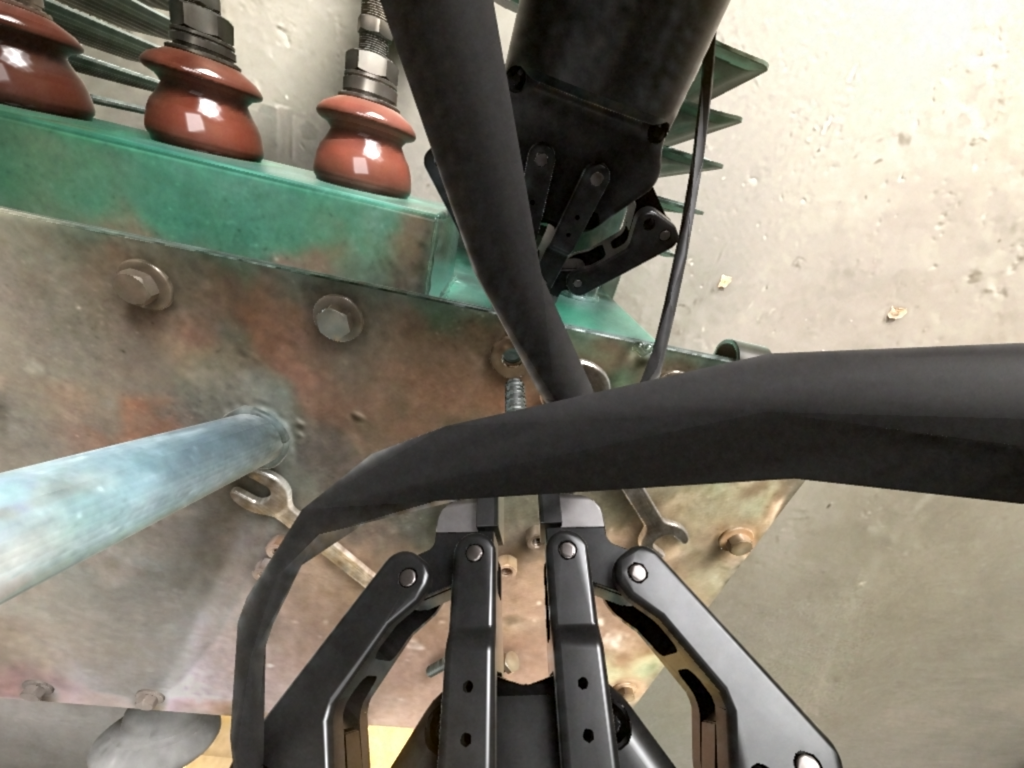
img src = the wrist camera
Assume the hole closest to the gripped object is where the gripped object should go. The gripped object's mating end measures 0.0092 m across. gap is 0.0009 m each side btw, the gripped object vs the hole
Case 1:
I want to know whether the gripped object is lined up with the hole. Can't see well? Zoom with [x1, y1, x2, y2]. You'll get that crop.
[460, 340, 560, 440]
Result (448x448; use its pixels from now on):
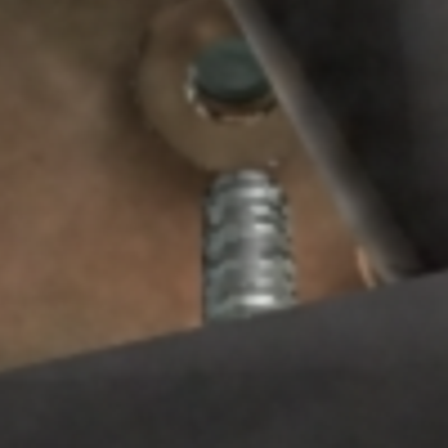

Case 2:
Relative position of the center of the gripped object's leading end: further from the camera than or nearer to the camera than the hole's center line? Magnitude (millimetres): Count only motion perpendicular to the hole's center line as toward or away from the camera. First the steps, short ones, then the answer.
Leading end at (244, 205), hole at (235, 82)
Gap along the axis ≈ 26.8 mm
Pushed straight in, it lands at (238, 94)
Its miss has a component of 12.7 px further from the camera
Scale that way ≈ 7.8 px/mm
Offset = 12.7 / 7.8 = 1.6 mm
Answer: 1.6 mm further

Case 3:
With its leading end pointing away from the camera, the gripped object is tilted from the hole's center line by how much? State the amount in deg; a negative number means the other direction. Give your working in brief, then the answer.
If it were straight, the gripped object would be seen about 29° from end-on
It's seen about 31° from end-on
Its back end leans 31 - 29 = 2° further from the camera, so its leading end points nearer to the camera
Answer: -2
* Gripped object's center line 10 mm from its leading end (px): (247, 258)
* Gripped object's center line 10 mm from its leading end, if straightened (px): (247, 254)
